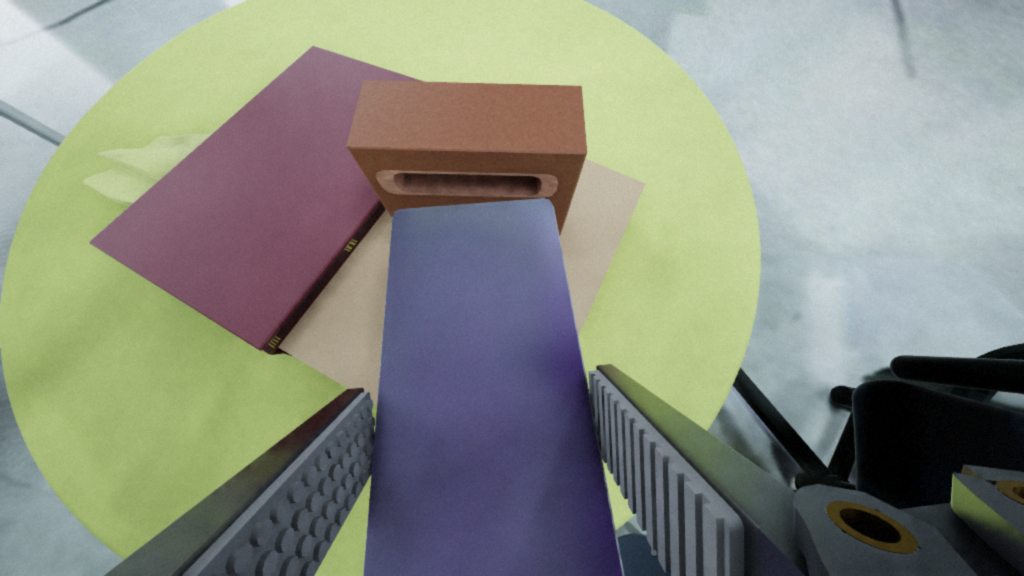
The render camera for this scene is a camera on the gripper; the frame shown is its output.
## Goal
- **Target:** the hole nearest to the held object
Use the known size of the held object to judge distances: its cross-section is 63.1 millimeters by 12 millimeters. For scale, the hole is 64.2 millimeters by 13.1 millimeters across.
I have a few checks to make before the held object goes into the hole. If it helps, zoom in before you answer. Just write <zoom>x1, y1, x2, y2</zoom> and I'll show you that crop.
<zoom>260, 6, 830, 576</zoom>
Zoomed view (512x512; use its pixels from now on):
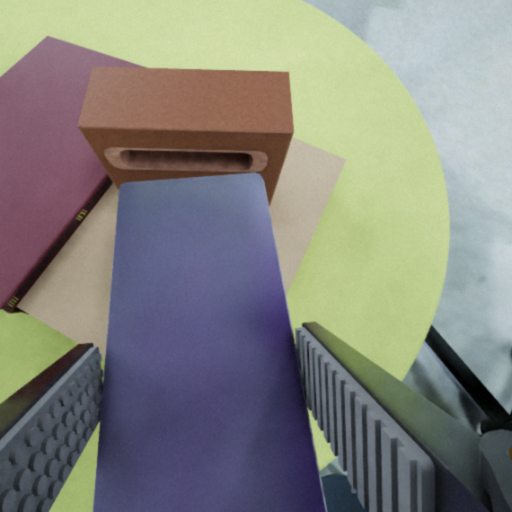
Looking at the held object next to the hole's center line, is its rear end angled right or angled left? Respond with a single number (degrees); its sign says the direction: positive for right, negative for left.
6
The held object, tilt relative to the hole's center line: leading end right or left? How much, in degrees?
6 degrees left
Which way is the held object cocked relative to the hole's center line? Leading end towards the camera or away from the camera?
away
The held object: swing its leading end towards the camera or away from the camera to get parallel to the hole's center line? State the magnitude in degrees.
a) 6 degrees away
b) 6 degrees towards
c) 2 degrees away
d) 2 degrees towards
b
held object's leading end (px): x=192, y=182
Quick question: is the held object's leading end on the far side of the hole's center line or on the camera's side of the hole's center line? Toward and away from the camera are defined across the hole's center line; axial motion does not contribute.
camera's side
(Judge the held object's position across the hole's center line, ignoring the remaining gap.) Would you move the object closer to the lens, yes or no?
No
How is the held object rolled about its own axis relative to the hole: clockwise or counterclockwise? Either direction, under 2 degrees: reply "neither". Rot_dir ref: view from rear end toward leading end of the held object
neither
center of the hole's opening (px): x=187, y=160
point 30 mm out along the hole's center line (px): x=182, y=215
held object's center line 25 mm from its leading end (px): x=195, y=231
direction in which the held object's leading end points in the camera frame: [-0.10, -0.90, 0.42]
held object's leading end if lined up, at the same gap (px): x=184, y=190
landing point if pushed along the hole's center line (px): x=194, y=151
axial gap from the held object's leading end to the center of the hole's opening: 16.7 mm
